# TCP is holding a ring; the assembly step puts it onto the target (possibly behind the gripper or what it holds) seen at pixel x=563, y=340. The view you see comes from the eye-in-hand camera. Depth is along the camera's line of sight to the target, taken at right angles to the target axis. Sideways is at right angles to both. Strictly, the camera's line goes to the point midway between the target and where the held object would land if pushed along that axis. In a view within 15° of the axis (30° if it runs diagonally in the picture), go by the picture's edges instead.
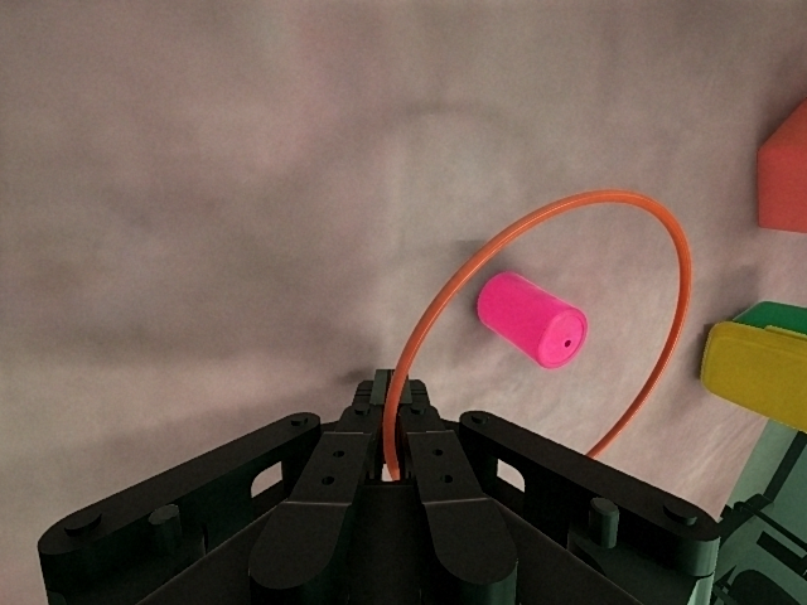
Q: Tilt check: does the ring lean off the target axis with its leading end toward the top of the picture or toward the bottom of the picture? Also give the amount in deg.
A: up, 3 deg

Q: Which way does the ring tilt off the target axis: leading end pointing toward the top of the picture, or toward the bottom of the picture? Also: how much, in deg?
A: up, 3 deg

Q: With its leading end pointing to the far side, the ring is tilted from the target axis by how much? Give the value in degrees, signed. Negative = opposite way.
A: -2

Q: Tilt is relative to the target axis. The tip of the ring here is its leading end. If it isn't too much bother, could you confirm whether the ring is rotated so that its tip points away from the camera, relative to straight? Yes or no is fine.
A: No

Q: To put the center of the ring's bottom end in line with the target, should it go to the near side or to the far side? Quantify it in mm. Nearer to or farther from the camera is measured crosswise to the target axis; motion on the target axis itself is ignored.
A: far side, 0.7 mm

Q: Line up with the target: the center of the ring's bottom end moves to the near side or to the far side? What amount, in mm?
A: far side, 0.7 mm

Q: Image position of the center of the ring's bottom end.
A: (552, 378)

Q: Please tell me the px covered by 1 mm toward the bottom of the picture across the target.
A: 2.5

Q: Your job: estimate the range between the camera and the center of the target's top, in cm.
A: 15.7 cm

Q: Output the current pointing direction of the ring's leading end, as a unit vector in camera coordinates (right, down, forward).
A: [-0.39, -0.40, 0.83]

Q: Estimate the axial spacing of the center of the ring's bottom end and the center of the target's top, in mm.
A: 6.1 mm

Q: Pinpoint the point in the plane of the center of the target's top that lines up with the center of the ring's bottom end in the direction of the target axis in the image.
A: (541, 370)
